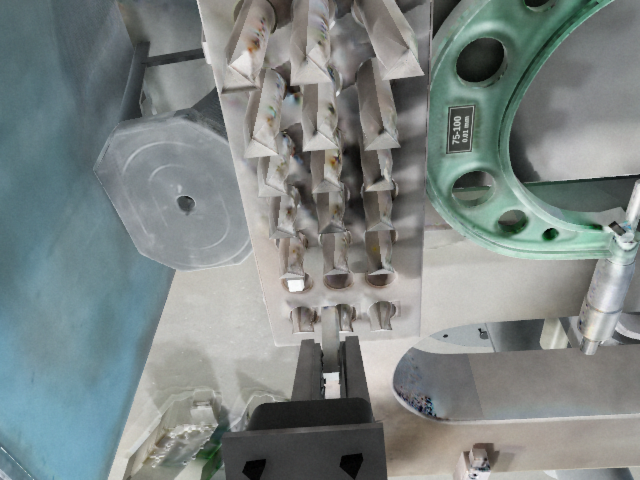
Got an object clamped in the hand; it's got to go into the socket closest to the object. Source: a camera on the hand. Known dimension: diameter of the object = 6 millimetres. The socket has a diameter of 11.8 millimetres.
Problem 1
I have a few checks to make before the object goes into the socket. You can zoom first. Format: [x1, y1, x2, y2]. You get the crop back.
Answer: [240, 230, 420, 410]
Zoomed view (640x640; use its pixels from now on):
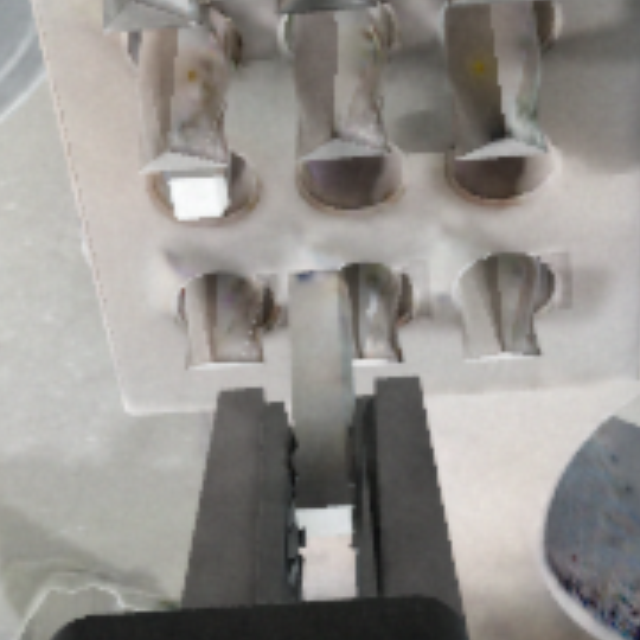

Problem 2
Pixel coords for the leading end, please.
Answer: [319, 286]

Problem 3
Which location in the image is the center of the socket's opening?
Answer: [352, 176]

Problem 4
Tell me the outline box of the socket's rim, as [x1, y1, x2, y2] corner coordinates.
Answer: [300, 137, 405, 214]

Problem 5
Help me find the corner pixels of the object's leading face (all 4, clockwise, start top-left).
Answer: [287, 272], [345, 267], [350, 299], [294, 304]

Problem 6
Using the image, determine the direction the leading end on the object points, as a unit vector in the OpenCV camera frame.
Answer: [-0.02, -0.75, 0.66]

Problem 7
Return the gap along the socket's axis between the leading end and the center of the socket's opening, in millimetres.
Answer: 19 mm

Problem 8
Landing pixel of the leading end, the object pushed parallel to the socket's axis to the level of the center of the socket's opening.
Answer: [318, 164]

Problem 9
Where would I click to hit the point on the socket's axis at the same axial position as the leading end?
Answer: [355, 299]

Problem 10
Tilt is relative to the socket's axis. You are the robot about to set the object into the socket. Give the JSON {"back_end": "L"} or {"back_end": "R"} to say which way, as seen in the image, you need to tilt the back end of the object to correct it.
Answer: {"back_end": "L"}

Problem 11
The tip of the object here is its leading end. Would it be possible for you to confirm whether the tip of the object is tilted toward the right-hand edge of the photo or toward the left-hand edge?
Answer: It is tilted toward the left-hand edge.

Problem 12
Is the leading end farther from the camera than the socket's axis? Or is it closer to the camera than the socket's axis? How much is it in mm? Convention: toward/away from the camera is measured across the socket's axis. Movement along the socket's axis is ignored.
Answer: Closer, 2 mm

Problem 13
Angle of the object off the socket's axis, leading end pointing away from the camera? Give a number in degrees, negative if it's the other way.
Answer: -10

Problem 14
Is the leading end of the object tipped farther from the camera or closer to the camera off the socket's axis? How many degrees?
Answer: Closer, 10°
